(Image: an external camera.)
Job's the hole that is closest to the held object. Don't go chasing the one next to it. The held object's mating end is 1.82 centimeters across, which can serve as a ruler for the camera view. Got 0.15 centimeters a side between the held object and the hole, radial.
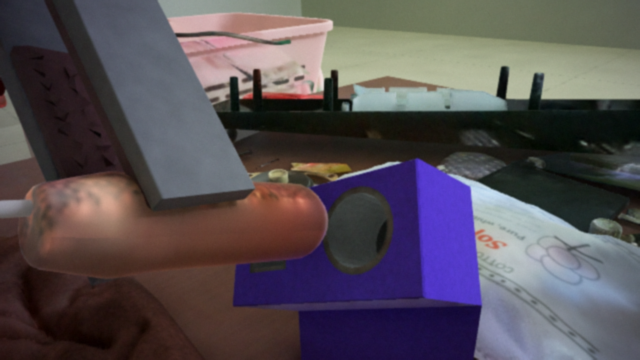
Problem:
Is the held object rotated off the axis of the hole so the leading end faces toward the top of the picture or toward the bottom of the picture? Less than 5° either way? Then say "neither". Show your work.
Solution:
Leading end at x=310, y=220
50 mm back along its center line: x=118, y=228
If it were straight, that would be at x=117, y=167
The difference has a component of 56.8 px toward the bottom of the picture
At about 5.83 px/mm, that's 56.8 / 5.83 = 9.7 mm
Its tail end leans asin(9.7 / 50) = 11° that way, so its leading end points toward the top of the picture
So: Up
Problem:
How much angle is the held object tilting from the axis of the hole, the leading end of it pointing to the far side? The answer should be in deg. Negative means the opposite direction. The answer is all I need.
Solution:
6
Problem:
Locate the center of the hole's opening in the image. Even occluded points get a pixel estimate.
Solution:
x=355, y=229
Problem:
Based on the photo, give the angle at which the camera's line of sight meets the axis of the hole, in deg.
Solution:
40°
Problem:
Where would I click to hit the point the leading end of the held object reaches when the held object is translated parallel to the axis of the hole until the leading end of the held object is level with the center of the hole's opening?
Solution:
x=355, y=232
